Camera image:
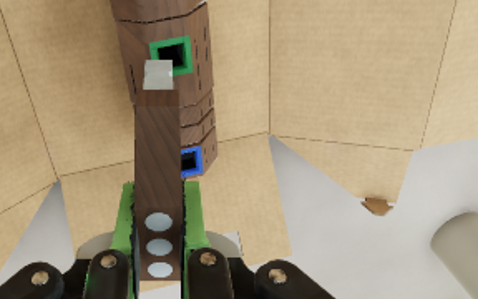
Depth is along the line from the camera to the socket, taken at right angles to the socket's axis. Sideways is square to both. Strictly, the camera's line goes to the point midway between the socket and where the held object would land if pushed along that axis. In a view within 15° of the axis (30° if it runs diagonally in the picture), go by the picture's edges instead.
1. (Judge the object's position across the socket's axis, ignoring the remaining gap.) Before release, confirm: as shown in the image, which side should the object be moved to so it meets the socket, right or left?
Right
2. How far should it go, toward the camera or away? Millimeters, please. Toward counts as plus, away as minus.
-5.6 mm
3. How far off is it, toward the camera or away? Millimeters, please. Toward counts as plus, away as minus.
+5.6 mm
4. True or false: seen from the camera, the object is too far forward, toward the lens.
True
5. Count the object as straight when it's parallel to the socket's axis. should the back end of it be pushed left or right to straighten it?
right
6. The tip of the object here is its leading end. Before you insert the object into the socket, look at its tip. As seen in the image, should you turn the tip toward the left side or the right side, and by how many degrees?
The left side, 10 degrees
